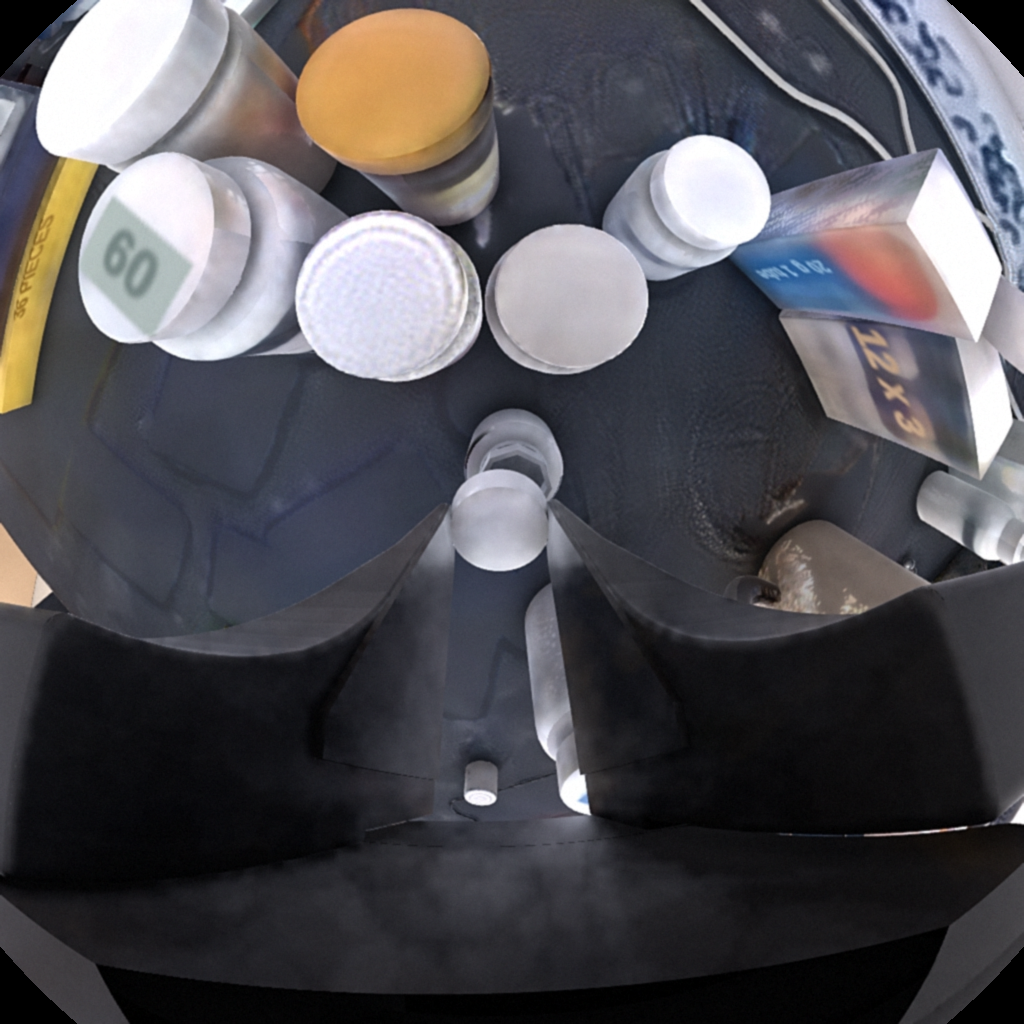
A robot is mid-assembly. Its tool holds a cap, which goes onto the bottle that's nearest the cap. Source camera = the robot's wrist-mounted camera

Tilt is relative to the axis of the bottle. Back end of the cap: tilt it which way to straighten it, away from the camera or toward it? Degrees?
Toward the camera, 8°

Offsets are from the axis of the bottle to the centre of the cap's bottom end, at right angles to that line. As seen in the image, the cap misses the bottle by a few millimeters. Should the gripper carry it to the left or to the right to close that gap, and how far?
To the right, 5 mm

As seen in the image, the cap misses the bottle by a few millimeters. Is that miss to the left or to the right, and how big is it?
To the left, 5 mm

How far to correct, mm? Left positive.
-5 mm

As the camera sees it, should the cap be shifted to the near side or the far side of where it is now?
the near side

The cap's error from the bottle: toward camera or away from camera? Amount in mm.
Away from camera, 5 mm.
